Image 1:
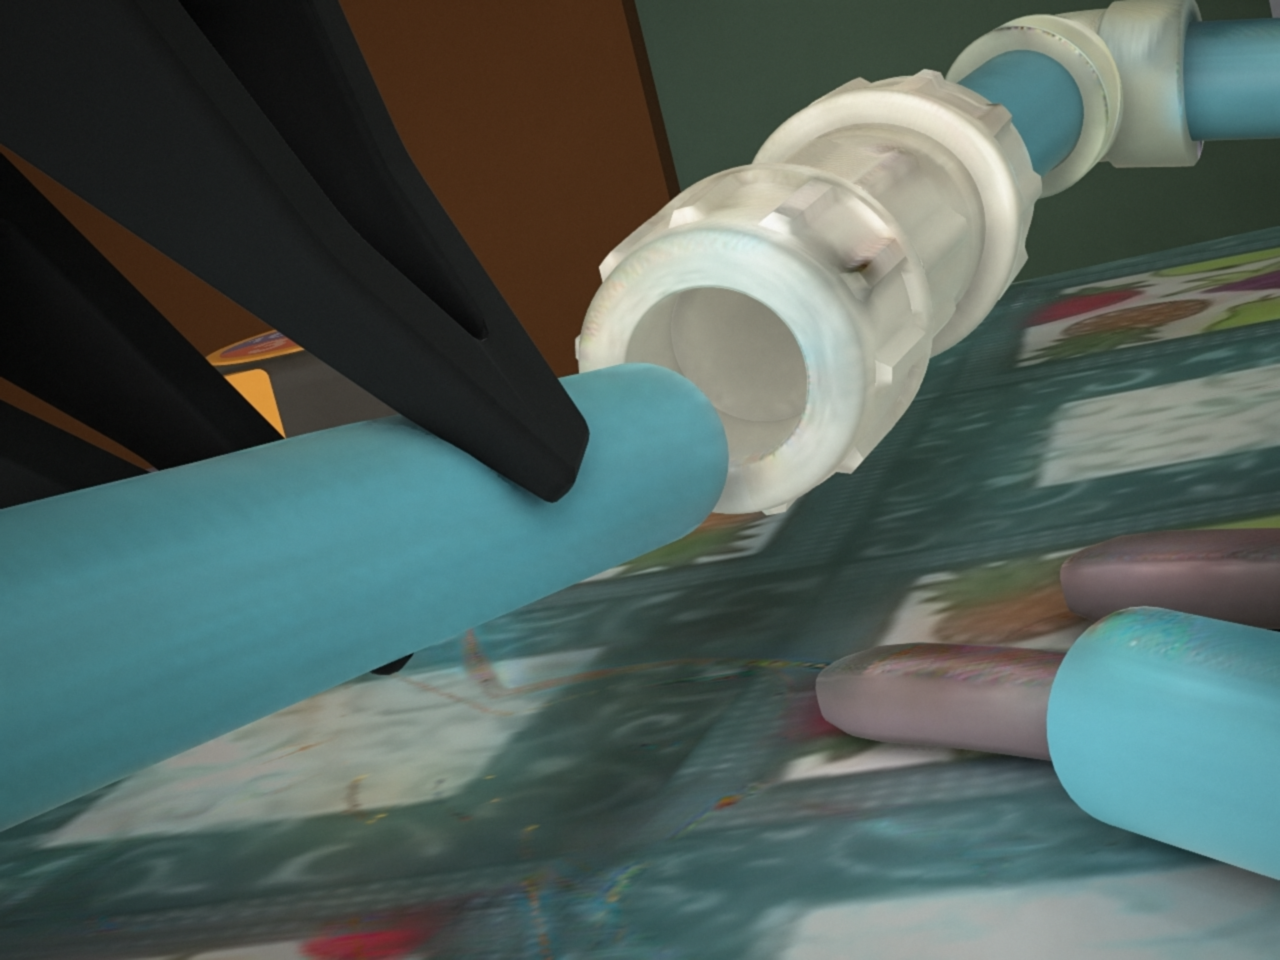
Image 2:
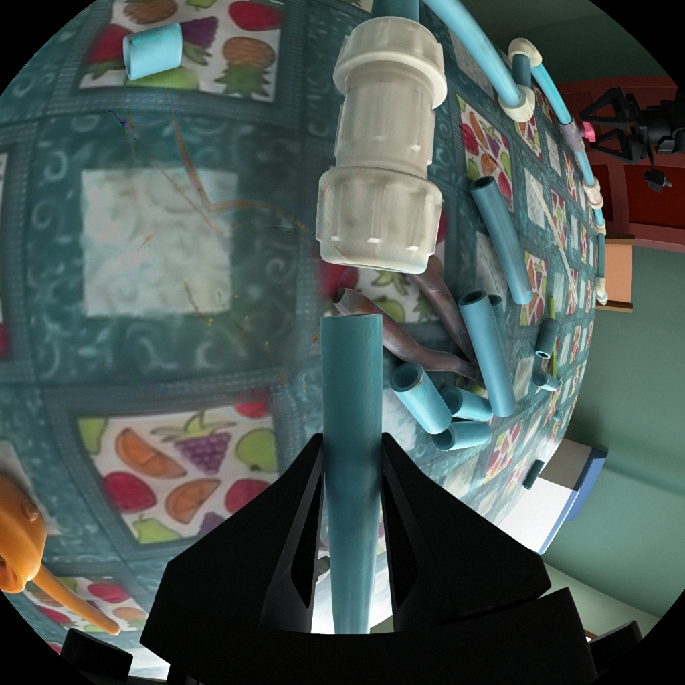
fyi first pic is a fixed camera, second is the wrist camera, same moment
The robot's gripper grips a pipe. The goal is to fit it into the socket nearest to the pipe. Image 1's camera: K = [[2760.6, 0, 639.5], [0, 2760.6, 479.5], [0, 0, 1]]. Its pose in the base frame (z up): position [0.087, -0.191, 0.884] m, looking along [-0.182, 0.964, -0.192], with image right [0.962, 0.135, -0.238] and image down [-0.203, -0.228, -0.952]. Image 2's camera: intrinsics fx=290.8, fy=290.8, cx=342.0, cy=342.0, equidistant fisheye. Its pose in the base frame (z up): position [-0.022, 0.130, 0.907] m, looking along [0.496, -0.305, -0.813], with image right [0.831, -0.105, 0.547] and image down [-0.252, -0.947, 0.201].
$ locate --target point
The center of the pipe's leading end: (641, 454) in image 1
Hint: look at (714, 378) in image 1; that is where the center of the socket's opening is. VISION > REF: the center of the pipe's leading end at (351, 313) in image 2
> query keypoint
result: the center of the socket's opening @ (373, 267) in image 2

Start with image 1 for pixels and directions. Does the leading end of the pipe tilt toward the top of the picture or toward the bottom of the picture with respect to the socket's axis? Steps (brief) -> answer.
Leading end at (641, 454)
50 mm back along its center line: (456, 516)
If it were straight, that would be at (468, 613)
The difference has a component of 92.1 px toward the top of the picture
At about 9.69 px/mm, that's 92.1 / 9.69 = 9.5 mm
Its rear end leans asin(9.5 / 50) = 11° that way, so its leading end points toward the bottom of the picture
Answer: down

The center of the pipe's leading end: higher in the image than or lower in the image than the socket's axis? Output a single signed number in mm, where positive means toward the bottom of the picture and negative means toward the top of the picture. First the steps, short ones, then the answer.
Leading end at (641, 454), socket at (714, 378)
Gap along the axis ≈ 16.5 mm
Pushed straight in, it lands at (688, 410)
Its miss has a component of 35.5 px toward the bottom of the picture
Scale that way ≈ 8.11 px/mm
Offset = 35.5 / 8.11 = 4.4 mm
Answer: +4.4

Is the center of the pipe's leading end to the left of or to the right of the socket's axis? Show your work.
Leading end at (641, 454), socket at (714, 378)
Gap along the axis ≈ 16.5 mm
Pushed straight in, it lands at (688, 410)
Its miss has a component of 25.9 px to the left
Scale that way ≈ 8.13 px/mm
Offset = 25.9 / 8.13 = 3.2 mm
Answer: left

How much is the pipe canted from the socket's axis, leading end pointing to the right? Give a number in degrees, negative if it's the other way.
+2
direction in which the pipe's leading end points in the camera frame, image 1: [0.35, -0.13, 0.93]
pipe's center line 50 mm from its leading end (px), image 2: (352, 451)
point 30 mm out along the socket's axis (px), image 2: (362, 354)
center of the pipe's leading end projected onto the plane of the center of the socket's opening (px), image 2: (357, 265)
